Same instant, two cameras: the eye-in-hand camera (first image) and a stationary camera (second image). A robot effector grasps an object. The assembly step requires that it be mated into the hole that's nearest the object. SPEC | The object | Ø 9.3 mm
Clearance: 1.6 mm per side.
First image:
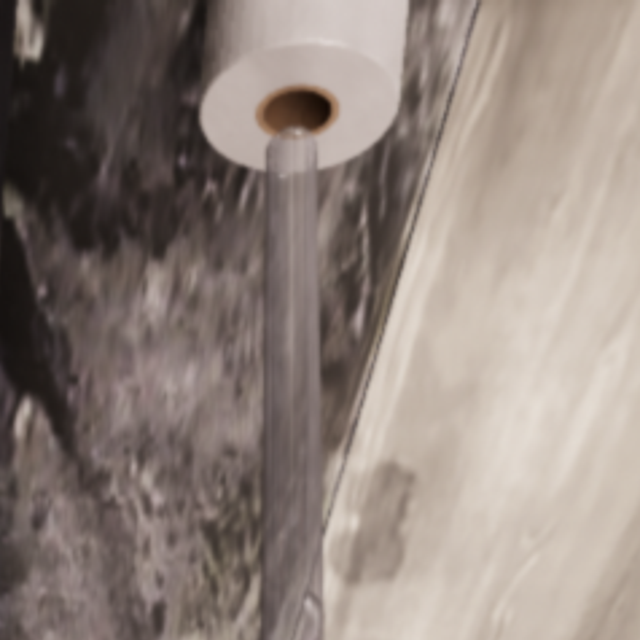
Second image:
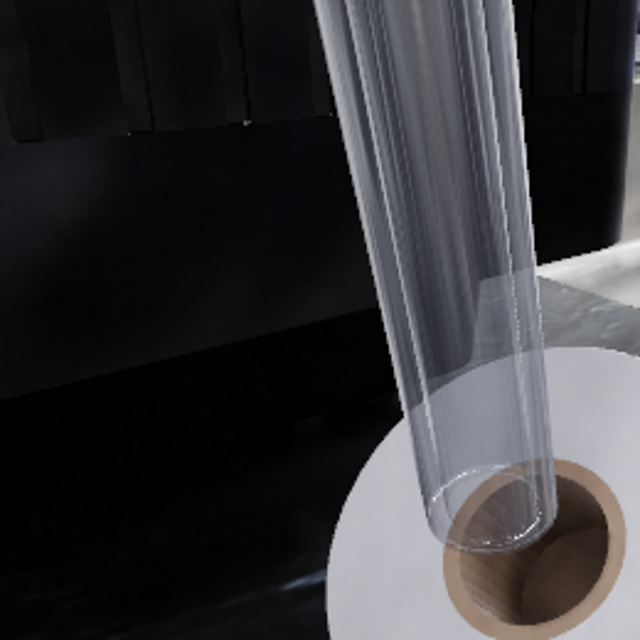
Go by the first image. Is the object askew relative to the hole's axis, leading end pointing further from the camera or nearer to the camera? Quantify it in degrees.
27.4 degrees further
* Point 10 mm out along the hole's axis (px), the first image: (292, 170)

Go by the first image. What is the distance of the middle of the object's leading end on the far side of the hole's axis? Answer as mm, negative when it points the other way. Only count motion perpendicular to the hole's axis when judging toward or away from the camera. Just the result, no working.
-0.5
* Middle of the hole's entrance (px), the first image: (297, 112)
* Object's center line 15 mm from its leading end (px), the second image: (466, 340)
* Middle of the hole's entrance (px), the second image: (533, 547)

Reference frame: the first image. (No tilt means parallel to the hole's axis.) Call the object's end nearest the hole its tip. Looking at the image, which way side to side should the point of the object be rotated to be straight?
Right
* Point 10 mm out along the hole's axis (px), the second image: (478, 502)
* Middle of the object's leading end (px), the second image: (492, 508)
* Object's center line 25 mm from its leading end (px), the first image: (291, 242)
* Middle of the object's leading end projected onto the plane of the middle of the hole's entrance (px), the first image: (294, 111)
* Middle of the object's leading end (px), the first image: (291, 152)

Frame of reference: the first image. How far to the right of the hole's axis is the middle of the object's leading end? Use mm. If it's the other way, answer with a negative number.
-0.5

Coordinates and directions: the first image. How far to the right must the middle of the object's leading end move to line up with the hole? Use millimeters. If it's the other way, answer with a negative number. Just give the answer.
0.5
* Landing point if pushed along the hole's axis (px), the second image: (530, 540)
